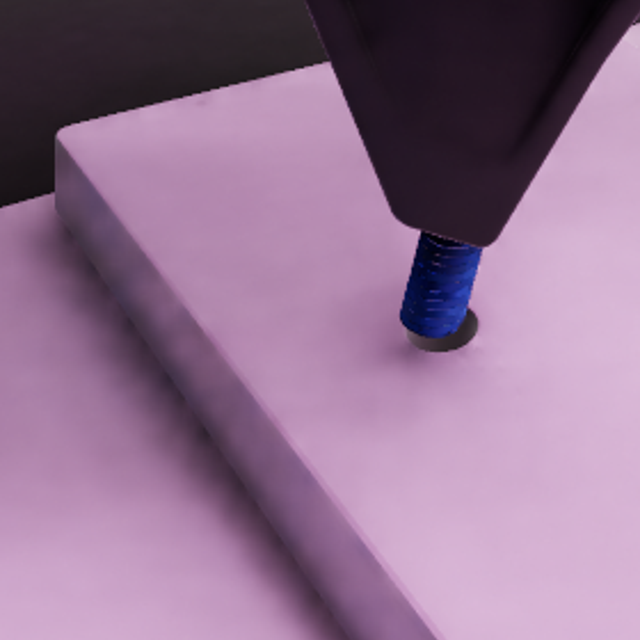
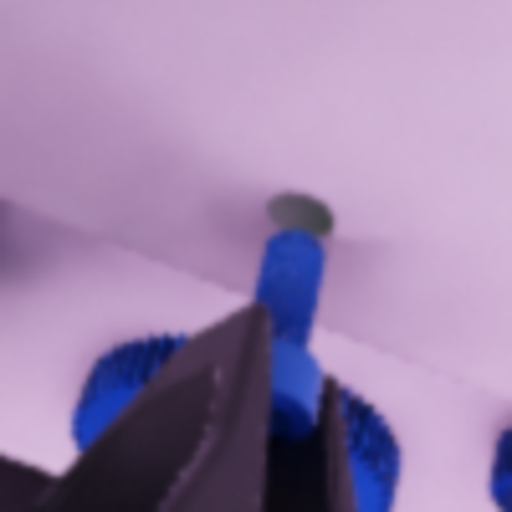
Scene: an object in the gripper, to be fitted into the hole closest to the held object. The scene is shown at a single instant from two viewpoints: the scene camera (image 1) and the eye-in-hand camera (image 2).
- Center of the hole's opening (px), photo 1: (442,325)
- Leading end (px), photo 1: (431,318)
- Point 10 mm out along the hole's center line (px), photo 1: (449,260)
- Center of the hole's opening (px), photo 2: (299,216)
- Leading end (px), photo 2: (295,250)
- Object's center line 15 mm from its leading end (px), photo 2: (279,337)
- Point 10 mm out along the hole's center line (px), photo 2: (281,274)
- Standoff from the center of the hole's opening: 3.4 mm
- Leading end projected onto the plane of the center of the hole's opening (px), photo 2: (301,231)
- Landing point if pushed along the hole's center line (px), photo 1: (429,340)

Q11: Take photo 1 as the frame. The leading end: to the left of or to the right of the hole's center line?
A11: Left

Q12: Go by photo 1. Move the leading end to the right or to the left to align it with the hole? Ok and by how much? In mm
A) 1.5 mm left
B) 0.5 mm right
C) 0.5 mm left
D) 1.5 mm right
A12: D

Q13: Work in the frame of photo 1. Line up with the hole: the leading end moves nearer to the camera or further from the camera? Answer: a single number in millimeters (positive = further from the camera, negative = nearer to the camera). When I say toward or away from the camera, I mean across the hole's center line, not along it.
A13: 2.7

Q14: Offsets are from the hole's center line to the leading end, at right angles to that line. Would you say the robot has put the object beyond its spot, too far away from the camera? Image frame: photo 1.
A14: No

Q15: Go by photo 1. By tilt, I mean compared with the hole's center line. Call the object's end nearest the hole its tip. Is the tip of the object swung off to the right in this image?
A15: No.

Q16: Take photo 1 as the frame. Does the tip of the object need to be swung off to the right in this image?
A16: Yes.

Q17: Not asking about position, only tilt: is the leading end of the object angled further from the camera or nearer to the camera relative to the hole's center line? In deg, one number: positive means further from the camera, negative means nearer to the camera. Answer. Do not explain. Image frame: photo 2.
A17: 6

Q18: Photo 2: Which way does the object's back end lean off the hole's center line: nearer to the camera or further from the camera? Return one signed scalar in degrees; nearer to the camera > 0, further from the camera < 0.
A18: 6
